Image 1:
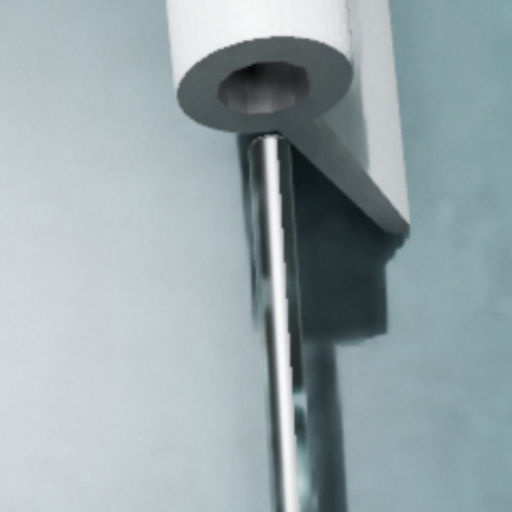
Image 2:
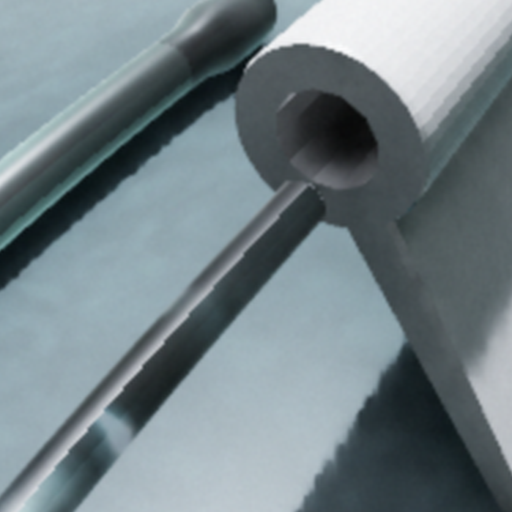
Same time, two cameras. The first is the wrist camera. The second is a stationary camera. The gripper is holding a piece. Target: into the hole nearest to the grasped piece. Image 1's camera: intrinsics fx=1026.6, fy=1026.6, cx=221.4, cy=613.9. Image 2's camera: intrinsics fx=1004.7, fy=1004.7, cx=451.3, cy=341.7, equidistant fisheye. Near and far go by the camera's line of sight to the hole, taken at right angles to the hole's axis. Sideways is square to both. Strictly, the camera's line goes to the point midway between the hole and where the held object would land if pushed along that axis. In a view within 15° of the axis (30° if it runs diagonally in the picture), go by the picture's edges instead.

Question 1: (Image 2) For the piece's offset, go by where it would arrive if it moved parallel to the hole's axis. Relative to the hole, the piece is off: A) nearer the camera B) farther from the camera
B
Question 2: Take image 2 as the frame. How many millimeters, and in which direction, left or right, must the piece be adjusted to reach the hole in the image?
2.0 mm, left
